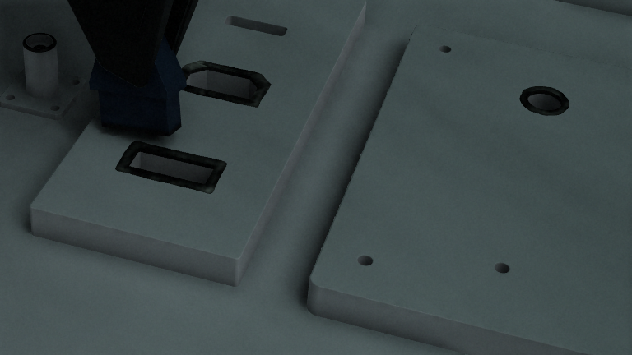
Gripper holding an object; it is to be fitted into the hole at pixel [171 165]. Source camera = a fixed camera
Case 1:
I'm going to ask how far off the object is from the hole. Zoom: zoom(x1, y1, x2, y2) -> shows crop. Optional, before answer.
zoom(10, 10, 230, 230)
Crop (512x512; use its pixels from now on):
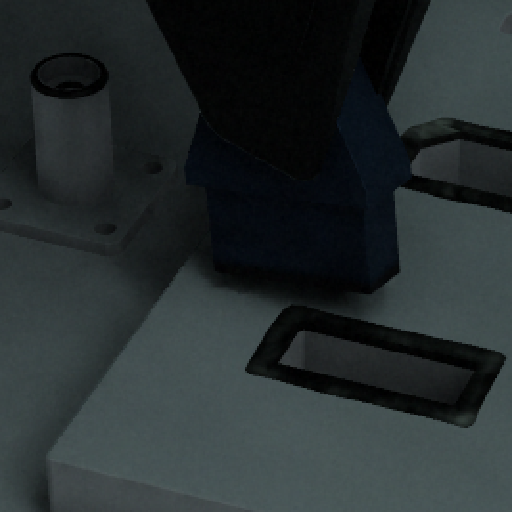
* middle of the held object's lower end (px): (306, 271)
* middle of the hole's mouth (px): (376, 362)
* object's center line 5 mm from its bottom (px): (302, 226)
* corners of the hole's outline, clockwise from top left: (300, 319), (479, 362), (454, 406), (272, 362)
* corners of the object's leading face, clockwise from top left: (213, 271), (245, 249), (400, 271), (370, 295)
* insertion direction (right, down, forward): [-0.08, 0.78, 0.63]
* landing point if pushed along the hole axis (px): (307, 296)
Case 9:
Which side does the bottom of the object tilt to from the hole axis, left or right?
right
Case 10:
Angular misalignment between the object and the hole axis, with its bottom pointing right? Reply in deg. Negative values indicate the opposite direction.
+4
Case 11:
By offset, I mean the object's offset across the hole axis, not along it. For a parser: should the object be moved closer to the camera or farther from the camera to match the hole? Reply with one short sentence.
It should be moved closer to the camera.
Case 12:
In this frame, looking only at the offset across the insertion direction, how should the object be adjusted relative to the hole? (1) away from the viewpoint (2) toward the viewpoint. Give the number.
2
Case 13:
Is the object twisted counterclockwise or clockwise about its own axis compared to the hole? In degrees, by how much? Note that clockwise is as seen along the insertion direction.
7° clockwise
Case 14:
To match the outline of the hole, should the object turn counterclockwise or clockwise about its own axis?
counterclockwise
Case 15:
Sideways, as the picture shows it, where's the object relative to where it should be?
Too far left
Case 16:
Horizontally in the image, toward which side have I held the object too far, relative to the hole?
The left.
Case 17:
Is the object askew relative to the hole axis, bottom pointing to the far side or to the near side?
near side
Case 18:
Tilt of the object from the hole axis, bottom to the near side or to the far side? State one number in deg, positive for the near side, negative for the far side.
+14
